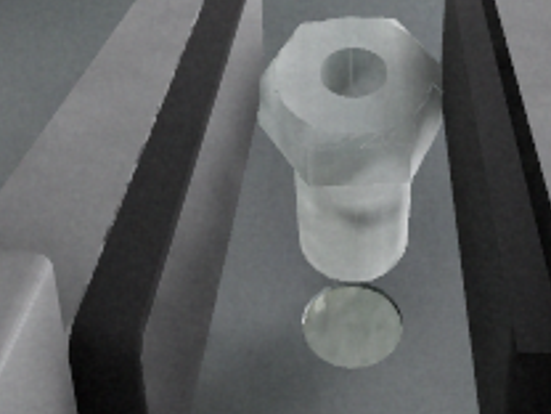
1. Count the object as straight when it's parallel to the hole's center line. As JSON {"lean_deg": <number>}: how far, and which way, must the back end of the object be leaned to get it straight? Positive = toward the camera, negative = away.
{"lean_deg": -6}
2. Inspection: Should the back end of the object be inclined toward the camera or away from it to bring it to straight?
The back end should be inclined 6° away from the camera.
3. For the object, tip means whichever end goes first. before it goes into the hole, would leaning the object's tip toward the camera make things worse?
no
